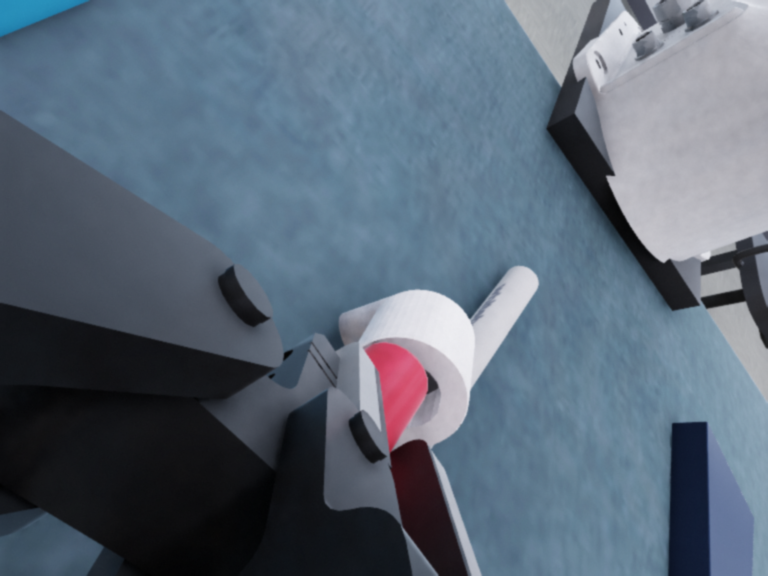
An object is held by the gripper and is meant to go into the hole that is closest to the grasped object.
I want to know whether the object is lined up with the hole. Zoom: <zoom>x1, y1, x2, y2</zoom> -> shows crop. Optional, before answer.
<zoom>280, 280, 490, 490</zoom>
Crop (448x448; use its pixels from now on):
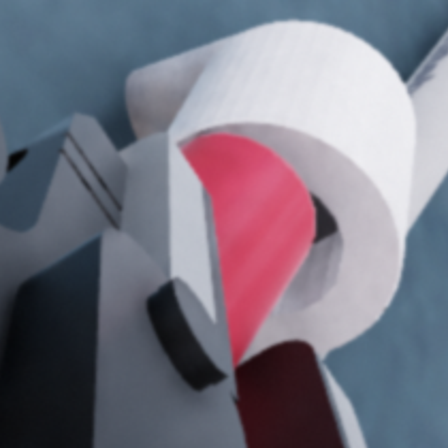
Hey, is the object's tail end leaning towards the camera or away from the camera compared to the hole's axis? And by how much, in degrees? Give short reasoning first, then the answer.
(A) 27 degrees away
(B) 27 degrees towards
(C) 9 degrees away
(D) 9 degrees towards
Leading end at (243, 199)
10 mm back along its center line: (201, 253)
If it were straight, that would be at (223, 250)
The difference has a component of 12.3 px away from the camera
At about 8.35 px/mm, that's 12.3 / 8.35 = 1.5 mm
Its tail end leans asin(1.5 / 10) = 9° that way, so its leading end points towards the camera
Answer: C
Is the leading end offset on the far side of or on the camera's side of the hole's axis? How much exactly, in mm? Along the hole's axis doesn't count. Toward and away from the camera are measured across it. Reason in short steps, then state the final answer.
Leading end at (243, 199), hole at (261, 245)
Gap along the axis ≈ 3.0 mm
Pushed straight in, it lands at (249, 185)
Its miss has a component of 51.4 px towards the camera
Scale that way ≈ 7.61 px/mm
Offset = 51.4 / 7.61 = 6.8 mm
Answer: camera's side, 6.8 mm
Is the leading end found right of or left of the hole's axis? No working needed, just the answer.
left
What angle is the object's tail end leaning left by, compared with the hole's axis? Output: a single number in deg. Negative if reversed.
12
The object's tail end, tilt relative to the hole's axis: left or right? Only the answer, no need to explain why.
left
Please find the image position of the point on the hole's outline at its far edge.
(238, 308)
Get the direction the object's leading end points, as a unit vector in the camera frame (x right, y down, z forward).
[0.44, -0.40, 0.80]
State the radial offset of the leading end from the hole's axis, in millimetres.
7.6 mm
